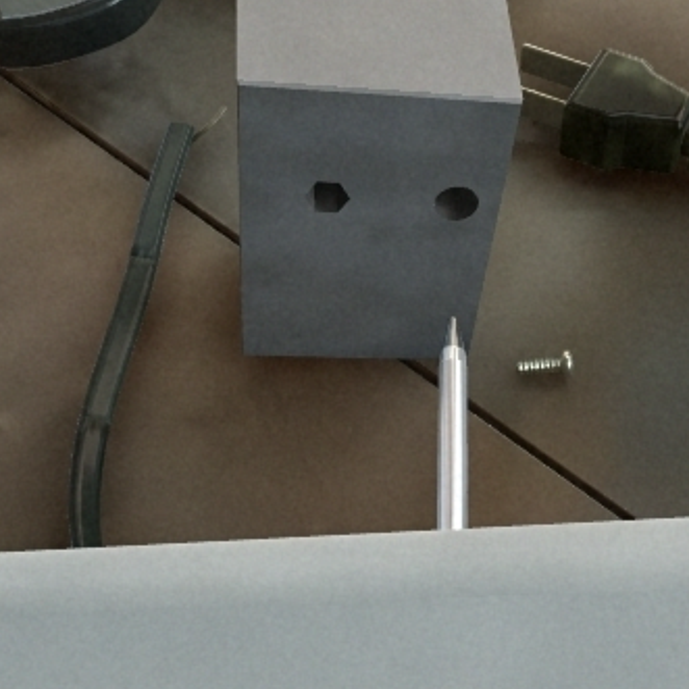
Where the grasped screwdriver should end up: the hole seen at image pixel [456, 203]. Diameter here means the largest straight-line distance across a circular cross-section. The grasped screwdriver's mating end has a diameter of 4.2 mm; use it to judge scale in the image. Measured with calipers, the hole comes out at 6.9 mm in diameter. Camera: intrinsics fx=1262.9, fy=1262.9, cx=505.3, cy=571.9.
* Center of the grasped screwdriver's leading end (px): [452, 318]
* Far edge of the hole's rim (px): [458, 220]
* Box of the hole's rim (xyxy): [433, 186, 478, 220]
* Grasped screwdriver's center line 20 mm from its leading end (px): [453, 424]
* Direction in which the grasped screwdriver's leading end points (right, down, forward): [-0.02, -0.87, 0.49]
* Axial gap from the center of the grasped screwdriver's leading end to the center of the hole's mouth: 14.6 mm
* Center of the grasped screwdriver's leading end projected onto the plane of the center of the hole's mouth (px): [444, 249]
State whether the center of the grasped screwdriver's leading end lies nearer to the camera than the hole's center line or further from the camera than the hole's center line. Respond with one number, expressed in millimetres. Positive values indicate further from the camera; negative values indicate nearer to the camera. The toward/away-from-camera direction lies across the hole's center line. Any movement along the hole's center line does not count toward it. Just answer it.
9.5
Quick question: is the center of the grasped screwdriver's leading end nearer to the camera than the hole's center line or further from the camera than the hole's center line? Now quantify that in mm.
9.5 mm further
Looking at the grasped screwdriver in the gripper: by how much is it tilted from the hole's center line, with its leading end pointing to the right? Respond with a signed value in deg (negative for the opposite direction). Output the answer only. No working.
5
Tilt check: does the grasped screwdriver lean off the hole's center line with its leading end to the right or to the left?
Right
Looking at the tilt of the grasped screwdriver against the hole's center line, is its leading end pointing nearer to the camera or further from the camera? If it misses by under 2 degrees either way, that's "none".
none
